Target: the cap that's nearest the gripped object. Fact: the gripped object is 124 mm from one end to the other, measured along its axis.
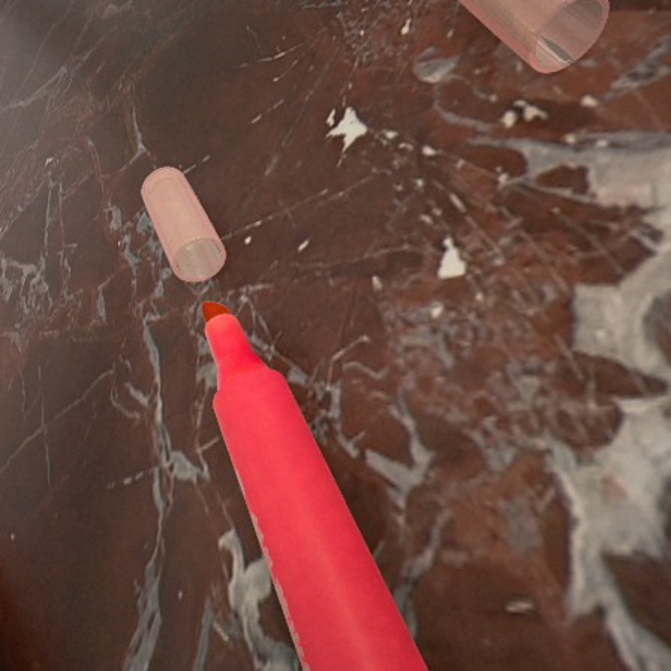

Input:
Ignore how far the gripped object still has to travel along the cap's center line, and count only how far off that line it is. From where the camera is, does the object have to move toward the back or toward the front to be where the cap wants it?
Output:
back

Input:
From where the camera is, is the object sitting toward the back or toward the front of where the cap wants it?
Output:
front

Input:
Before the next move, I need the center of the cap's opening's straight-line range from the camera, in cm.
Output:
13.0 cm

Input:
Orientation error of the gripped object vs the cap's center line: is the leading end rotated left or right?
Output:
Right

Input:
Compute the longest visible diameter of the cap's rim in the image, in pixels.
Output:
44 px

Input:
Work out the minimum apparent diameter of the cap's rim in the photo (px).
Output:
33 px

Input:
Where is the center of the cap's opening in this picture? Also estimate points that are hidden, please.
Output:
(199, 260)

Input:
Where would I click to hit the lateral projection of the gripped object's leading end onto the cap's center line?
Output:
(223, 310)

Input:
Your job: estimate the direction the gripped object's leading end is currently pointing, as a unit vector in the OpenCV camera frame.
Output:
[-0.34, -0.67, 0.66]

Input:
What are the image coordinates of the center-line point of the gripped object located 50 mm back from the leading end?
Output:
(296, 507)

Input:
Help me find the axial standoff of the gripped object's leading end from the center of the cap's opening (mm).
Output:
19 mm

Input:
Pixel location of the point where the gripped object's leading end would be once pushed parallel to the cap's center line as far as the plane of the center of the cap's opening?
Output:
(189, 255)

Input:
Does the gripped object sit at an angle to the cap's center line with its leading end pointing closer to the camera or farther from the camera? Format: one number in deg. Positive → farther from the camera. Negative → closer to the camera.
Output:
2

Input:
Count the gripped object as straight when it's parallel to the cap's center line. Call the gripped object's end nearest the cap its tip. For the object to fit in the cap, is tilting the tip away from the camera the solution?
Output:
No

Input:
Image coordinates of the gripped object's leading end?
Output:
(212, 305)
